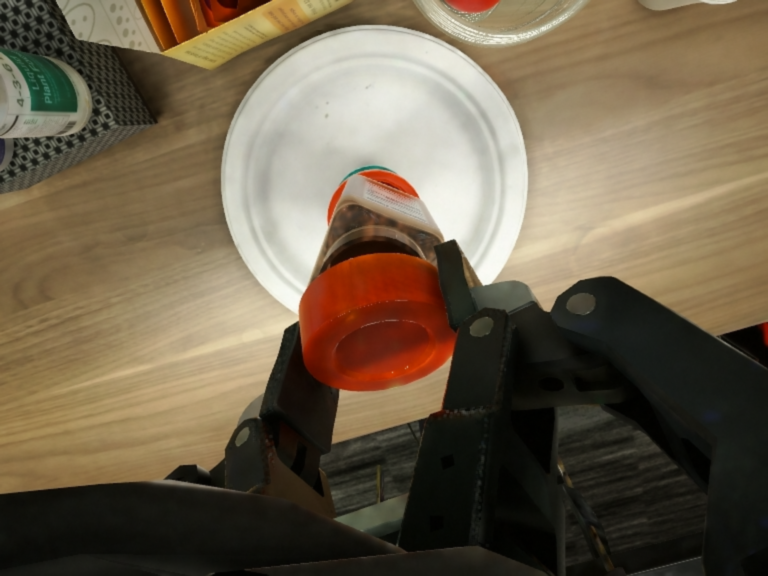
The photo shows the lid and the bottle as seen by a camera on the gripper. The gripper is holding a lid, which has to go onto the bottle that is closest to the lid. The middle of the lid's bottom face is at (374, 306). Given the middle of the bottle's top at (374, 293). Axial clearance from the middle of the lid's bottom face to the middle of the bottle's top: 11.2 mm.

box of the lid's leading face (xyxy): [298, 252, 448, 349]
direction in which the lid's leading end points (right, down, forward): [-0.17, -0.74, 0.64]
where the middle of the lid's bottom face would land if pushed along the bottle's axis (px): (374, 292)
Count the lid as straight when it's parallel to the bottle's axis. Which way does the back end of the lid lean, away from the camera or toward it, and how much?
Away from the camera, 28.6 degrees.
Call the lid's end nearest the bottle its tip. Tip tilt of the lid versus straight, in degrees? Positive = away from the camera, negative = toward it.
-28.6°
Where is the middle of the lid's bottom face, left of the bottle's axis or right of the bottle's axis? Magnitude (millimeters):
0.0 mm
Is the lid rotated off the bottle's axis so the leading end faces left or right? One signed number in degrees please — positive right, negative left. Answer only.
-9.1
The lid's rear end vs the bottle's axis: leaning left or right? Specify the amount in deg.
right, 9.1 degrees
